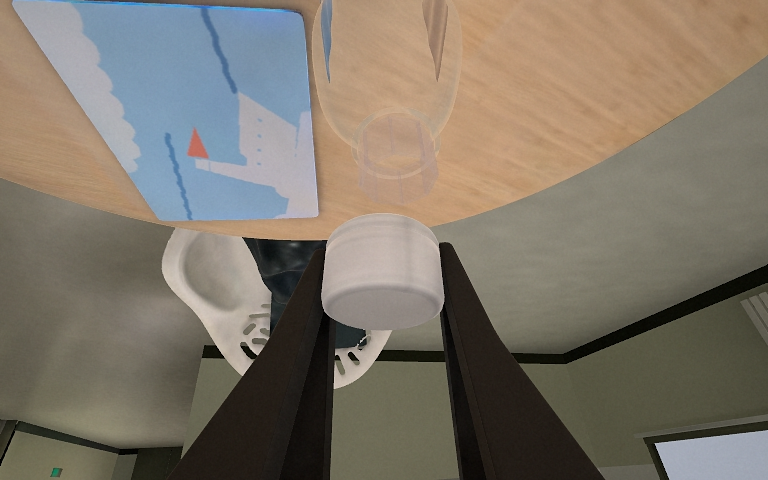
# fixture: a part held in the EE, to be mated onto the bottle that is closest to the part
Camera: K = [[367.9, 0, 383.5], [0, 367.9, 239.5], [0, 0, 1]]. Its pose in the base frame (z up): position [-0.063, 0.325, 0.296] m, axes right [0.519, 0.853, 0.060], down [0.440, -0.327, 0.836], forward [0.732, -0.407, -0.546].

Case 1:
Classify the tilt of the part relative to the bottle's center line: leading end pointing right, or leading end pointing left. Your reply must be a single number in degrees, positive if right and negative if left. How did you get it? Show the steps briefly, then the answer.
Leading end at [382, 242]
20 mm back along its center line: [382, 306]
If it were straight, that would be at [387, 305]
The difference has a component of 4.3 px left
At about 3.78 px/mm, that's 4.3 / 3.78 = 1.1 mm
Its rear end leans asin(1.1 / 20) = 3° that way, so its leading end points right
Answer: 3
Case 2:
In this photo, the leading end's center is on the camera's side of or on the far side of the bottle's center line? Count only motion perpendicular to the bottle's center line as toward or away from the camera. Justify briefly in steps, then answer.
Leading end at [382, 242], bottle at [398, 180]
Gap along the axis ≈ 25.2 mm
Pushed straight on, it lands at [378, 178]
Its miss has a component of 4.2 px towards the camera
Scale that way ≈ 2.04 px/mm
Offset = 4.2 / 2.04 = 2.1 mm
Answer: Camera's side
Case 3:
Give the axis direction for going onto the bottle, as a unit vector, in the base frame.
[0.00, 0.00, -1.00]
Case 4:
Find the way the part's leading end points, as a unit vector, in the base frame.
[0.03, 0.05, -1.00]
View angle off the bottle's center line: 48 degrees
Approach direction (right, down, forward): [-0.06, -0.84, 0.55]
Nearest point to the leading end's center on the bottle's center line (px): [405, 244]
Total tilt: 3 degrees
